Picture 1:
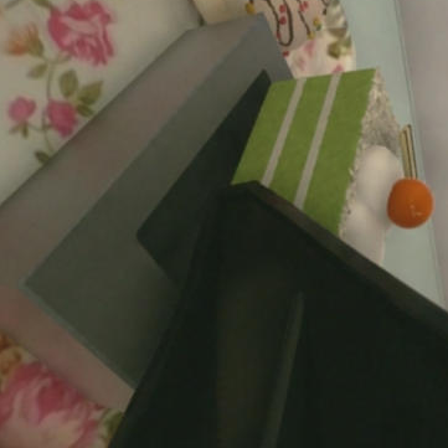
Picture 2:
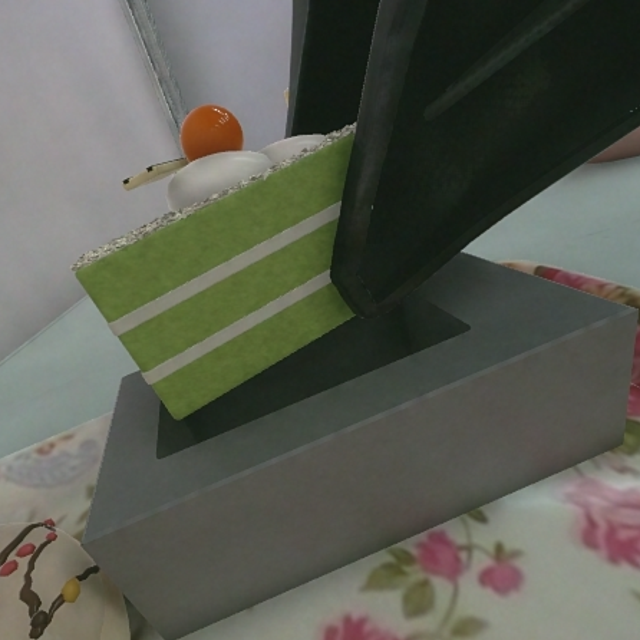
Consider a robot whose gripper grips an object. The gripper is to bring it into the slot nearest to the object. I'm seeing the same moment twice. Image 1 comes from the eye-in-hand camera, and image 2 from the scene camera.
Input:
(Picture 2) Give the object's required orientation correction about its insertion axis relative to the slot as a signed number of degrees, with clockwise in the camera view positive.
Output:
10°
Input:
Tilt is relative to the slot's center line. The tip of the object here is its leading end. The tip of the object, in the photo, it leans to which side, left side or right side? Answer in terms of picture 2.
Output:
right
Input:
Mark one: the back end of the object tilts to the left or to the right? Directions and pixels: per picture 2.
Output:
left
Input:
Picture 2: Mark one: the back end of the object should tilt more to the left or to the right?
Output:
right
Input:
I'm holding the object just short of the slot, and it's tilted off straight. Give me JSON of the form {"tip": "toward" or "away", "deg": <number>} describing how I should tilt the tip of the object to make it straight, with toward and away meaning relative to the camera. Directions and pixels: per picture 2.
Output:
{"tip": "away", "deg": 4}
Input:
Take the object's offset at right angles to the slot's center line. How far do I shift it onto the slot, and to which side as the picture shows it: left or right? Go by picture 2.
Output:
1.3 mm to the left
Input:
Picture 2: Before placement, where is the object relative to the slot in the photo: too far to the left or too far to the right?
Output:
It's too far to the right.
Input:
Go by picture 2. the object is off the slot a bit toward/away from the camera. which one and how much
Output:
away, 5.1 mm
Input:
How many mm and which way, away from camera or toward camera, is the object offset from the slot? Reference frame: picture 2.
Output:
5.1 mm away from the camera.
